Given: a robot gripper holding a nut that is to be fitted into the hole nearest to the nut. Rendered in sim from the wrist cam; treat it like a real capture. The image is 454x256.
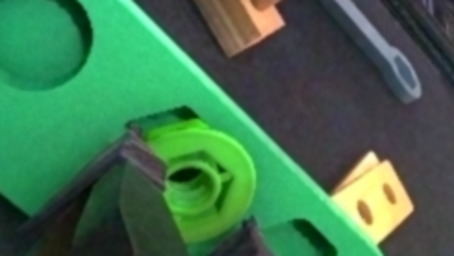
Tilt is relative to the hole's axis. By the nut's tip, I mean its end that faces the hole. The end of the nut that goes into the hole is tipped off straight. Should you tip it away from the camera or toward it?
away

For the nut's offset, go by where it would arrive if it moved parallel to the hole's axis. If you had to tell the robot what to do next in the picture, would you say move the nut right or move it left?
I'd say move it left.

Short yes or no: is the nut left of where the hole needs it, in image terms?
No

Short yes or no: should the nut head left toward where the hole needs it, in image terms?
Yes
